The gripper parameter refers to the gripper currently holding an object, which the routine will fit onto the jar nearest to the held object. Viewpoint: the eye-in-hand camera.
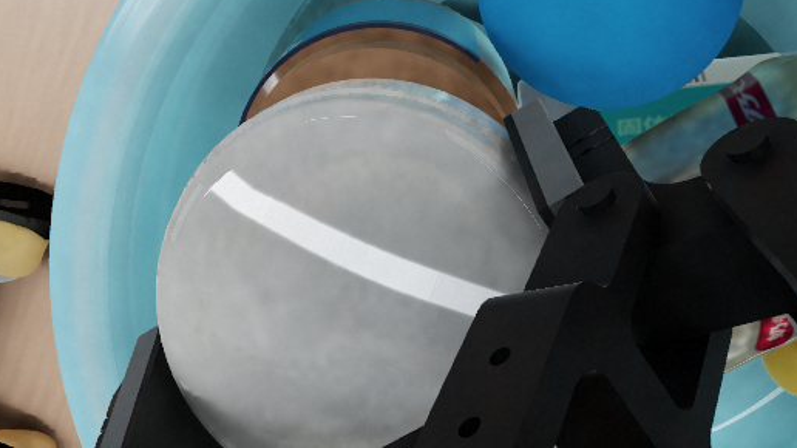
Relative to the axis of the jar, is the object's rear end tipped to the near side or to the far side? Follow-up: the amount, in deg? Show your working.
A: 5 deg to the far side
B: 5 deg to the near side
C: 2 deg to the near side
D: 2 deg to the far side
Leading end at (374, 271)
20 mm back along its center line: (358, 307)
If it were straight, that would be at (366, 320)
The difference has a component of 11.0 px to the near side
At about 5.7 px/mm, that's 11.0 / 5.7 = 1.9 mm
Its rear end leans asin(1.9 / 20) = 5° that way, so its leading end points to the far side
Final answer: B
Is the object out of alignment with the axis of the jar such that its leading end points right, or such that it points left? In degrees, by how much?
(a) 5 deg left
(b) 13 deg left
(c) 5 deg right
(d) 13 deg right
c
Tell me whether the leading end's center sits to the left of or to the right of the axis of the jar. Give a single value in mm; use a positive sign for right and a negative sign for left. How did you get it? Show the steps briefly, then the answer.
Leading end at (374, 271), jar at (376, 189)
Gap along the axis ≈ 37.1 mm
Pushed straight on, it lands at (386, 203)
Its miss has a component of 11.6 px right
Scale that way ≈ 4.64 px/mm
Offset = 11.6 / 4.64 = 2.5 mm
Final answer: 2.5
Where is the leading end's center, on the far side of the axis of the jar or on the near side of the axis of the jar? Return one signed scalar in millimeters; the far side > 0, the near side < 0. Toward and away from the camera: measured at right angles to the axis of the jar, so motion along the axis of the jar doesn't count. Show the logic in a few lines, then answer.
Leading end at (374, 271), jar at (376, 189)
Gap along the axis ≈ 37.1 mm
Pushed straight on, it lands at (386, 203)
Its miss has a component of 11.2 px to the far side
Scale that way ≈ 4.39 px/mm
Offset = 11.2 / 4.39 = 2.6 mm
Final answer: 2.6
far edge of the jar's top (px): (352, 320)
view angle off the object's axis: 18 deg
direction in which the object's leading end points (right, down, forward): [0.17, -0.14, 0.98]
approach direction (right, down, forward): [0.10, -0.25, 0.96]
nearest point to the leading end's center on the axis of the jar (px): (363, 255)
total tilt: 7 deg
